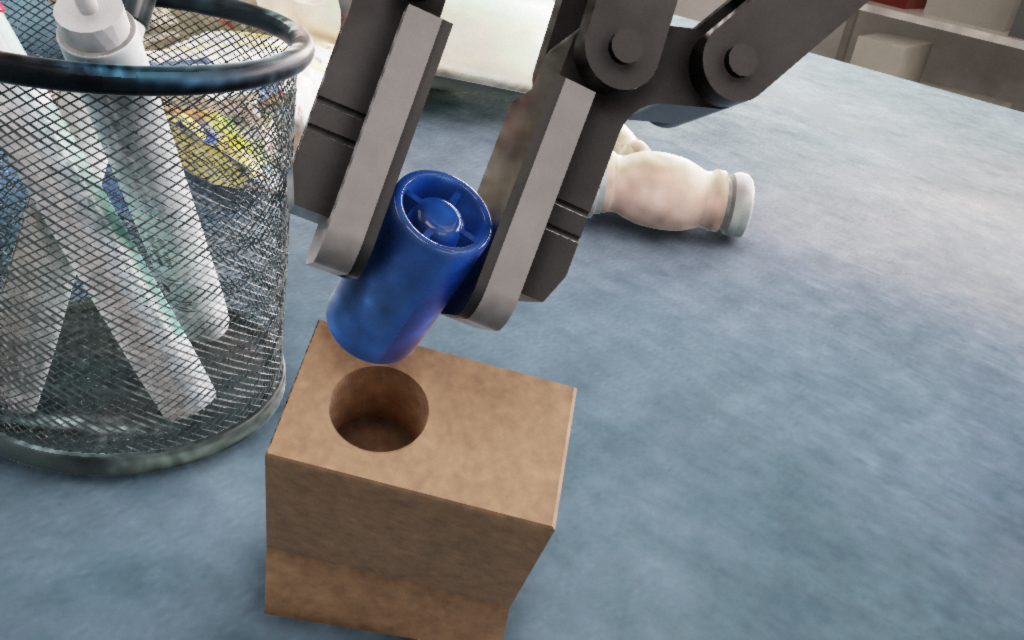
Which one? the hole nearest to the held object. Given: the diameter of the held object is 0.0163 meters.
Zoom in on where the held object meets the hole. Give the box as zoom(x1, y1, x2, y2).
zoom(110, 170, 570, 630)
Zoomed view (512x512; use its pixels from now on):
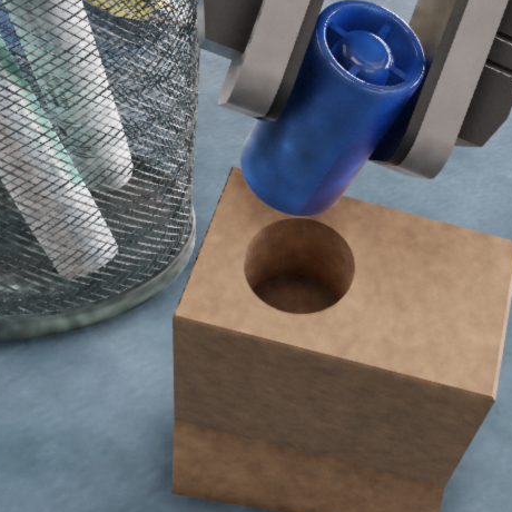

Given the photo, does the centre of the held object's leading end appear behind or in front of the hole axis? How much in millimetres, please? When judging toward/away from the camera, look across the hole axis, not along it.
6 mm behind

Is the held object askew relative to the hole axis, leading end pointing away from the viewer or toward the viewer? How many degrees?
1° away

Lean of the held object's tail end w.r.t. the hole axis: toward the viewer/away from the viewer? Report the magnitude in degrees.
1° toward

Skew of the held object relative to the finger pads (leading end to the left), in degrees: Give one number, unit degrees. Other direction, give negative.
0

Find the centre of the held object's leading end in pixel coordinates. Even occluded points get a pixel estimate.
(293,169)

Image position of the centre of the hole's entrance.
(299,264)

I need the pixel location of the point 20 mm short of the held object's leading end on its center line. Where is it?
(342,91)

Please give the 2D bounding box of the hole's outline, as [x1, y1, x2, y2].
[243, 218, 354, 313]

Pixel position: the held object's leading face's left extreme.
(240,153)

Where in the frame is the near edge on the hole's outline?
(292,313)

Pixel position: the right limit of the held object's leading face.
(343,185)

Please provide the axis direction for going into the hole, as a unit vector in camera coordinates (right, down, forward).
[-0.20, 0.59, 0.78]

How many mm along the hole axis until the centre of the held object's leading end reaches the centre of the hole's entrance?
16 mm

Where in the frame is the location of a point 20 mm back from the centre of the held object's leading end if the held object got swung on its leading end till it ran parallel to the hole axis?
(305,81)

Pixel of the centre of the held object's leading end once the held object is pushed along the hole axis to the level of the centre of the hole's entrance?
(284,228)

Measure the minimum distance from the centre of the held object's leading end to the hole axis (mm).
7
